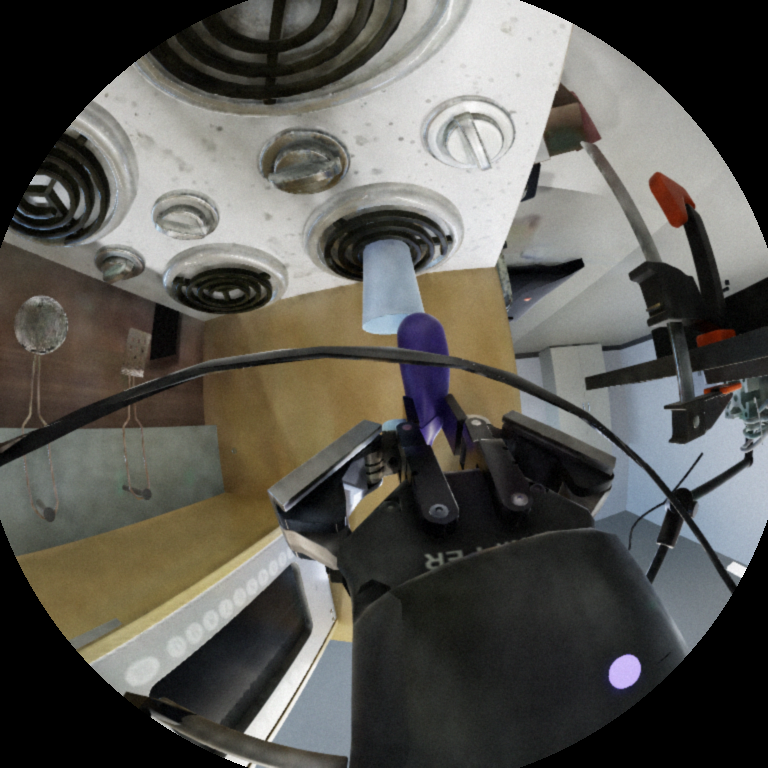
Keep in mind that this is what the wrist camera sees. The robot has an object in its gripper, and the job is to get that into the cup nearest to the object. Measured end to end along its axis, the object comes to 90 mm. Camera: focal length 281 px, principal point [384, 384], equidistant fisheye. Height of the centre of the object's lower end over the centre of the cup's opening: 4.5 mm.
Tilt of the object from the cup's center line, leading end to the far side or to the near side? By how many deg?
4.6° to the near side
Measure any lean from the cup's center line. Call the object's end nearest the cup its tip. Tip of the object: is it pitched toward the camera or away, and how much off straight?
Toward, 4.6°
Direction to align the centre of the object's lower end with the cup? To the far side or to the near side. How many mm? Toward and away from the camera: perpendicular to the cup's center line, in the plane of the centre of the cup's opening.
Hard to tell from this view: somewhere between 30.0 mm to the far side and 41.0 mm to the far side. A closer look or another angle would help.
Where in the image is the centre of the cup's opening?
[394, 325]
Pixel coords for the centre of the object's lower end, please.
[417, 313]
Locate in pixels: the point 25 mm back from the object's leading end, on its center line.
[422, 351]
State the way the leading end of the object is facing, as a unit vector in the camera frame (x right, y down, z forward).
[-0.10, -0.99, 0.02]
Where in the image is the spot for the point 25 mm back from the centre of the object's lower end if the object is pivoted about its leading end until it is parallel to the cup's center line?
[422, 351]
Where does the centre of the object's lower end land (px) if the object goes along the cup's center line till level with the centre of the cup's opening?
[416, 306]
